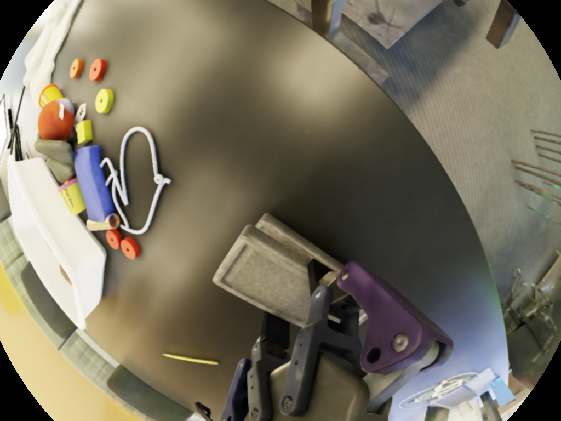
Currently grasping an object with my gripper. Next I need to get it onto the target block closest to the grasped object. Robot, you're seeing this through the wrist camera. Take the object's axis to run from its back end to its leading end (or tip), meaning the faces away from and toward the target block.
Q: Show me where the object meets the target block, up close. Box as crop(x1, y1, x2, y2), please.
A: crop(190, 160, 410, 380)
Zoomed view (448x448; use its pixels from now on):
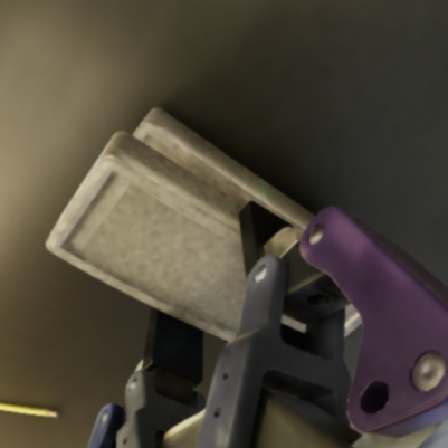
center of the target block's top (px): [226, 230]
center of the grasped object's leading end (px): [219, 247]
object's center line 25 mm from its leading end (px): [222, 286]
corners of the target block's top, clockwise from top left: [143, 118], [354, 260], [290, 313], [92, 191]
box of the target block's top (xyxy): [92, 118, 354, 313]
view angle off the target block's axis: 37 degrees
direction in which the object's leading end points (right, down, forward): [0.02, -0.32, 0.95]
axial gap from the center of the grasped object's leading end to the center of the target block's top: 25.1 mm
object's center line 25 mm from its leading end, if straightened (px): [213, 287]
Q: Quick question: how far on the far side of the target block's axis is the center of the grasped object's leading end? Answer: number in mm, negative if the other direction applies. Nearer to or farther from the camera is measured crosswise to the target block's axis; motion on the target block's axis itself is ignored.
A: -9.8
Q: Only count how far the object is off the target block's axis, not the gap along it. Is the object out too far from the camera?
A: No
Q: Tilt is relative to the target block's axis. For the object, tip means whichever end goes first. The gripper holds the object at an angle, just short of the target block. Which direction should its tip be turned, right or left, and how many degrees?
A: Right, 7 degrees
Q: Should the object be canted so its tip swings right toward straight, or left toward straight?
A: Right
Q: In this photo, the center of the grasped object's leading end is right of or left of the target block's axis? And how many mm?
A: left, 1.9 mm
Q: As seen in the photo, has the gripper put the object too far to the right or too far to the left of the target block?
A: It has put it too far to the left.
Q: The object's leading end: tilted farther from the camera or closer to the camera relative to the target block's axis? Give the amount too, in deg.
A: farther, 2 degrees
